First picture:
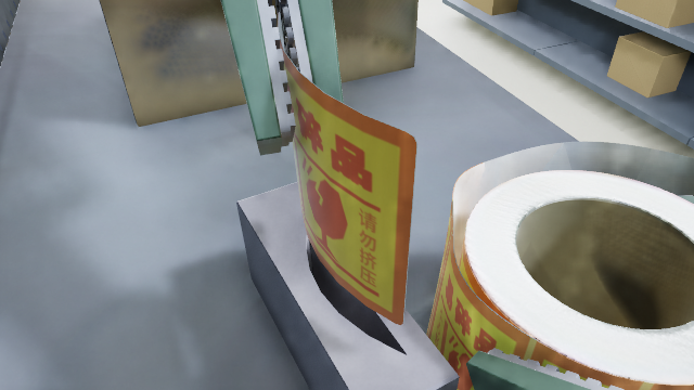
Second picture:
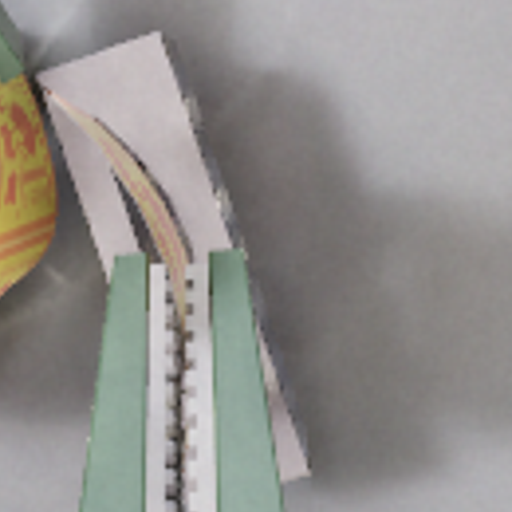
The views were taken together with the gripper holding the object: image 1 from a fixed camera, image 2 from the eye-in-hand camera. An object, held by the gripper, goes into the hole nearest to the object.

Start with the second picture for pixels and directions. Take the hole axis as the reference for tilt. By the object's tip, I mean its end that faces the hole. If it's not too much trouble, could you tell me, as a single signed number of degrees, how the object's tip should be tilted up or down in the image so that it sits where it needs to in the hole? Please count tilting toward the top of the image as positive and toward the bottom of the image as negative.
+5.1°

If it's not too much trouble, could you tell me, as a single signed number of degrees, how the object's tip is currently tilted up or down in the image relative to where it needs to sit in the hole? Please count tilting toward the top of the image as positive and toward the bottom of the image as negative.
-5.1°

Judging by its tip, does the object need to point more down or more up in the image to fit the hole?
up

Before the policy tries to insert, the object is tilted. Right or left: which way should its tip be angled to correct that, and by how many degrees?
Right, 1.6 degrees

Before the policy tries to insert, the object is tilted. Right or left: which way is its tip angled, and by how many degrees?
Left, 1.6 degrees

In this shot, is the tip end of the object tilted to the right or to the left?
It's tilted to the left.
